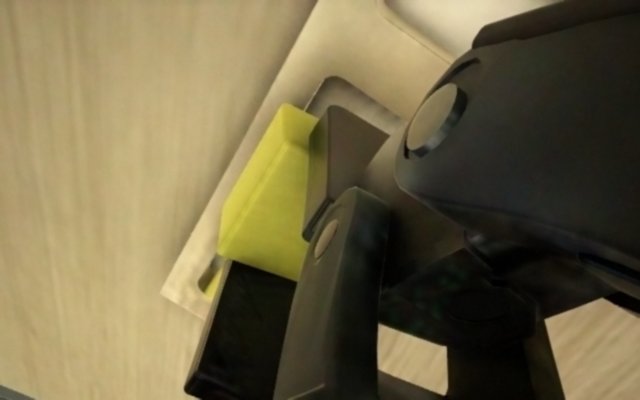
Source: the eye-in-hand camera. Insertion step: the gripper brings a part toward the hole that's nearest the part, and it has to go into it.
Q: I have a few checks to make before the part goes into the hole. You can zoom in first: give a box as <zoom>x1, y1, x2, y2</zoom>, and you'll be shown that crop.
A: <zoom>180, 0, 570, 390</zoom>
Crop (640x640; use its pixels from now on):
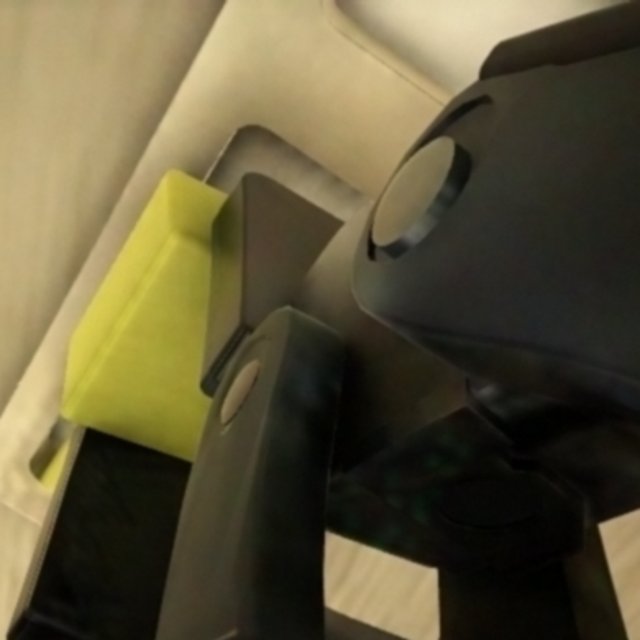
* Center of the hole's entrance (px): (284,280)
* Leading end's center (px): (214,300)
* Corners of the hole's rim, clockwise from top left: (244,112), (462,262), (316,416), (130,296)
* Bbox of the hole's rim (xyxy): [130, 112, 462, 416]
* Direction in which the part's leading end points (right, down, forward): [-0.09, -0.60, 0.80]
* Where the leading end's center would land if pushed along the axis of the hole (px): (229,271)
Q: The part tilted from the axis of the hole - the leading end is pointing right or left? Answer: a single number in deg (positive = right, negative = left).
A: -19
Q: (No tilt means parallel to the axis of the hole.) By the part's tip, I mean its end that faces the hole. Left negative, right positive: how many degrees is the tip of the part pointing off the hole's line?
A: -19°
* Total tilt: 19 deg
